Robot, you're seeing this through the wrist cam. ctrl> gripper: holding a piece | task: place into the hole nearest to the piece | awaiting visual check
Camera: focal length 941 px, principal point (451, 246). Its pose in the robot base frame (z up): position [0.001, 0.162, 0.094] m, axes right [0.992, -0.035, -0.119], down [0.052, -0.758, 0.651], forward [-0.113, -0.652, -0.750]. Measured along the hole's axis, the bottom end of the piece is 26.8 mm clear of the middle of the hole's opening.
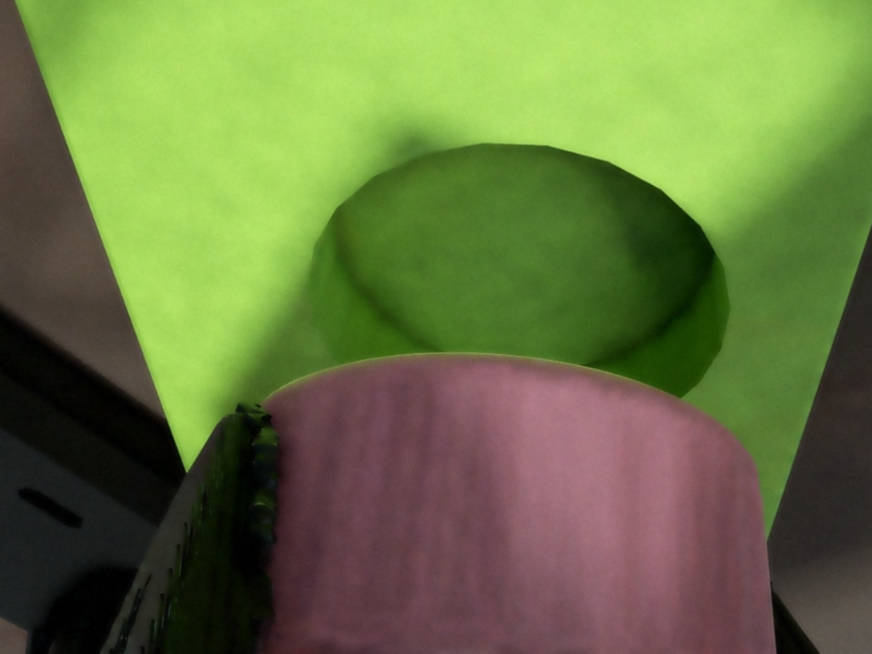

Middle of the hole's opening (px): (513, 316)
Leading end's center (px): (494, 457)
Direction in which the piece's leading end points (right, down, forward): [0.09, -0.83, 0.55]
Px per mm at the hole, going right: 7.6
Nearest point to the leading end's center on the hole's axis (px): (496, 487)
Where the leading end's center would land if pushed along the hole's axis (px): (512, 286)
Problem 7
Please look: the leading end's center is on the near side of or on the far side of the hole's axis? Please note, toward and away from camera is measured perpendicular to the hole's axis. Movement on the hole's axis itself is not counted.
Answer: Near side
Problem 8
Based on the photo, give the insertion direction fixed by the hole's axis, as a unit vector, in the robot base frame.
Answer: [0.00, 0.00, -1.00]
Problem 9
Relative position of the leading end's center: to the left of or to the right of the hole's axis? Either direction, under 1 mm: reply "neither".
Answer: neither
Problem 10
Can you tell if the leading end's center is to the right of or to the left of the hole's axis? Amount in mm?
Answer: 0.5 mm left
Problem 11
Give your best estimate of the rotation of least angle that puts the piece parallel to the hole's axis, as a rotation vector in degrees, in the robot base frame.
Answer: [-16, -1, 0]
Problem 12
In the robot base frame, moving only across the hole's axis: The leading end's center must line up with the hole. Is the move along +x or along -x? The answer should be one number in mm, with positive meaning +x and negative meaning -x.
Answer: +0.1
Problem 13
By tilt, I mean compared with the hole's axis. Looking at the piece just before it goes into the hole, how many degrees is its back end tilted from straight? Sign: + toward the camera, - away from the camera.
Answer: -16°
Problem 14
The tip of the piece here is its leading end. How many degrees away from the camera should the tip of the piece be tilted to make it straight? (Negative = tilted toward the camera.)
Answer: 16°
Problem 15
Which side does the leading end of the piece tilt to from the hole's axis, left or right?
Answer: Left
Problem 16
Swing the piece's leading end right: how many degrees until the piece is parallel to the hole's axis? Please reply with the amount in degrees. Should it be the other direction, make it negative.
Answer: +2
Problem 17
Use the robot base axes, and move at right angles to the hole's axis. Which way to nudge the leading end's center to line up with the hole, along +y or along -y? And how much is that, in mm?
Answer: 5.3 mm -y
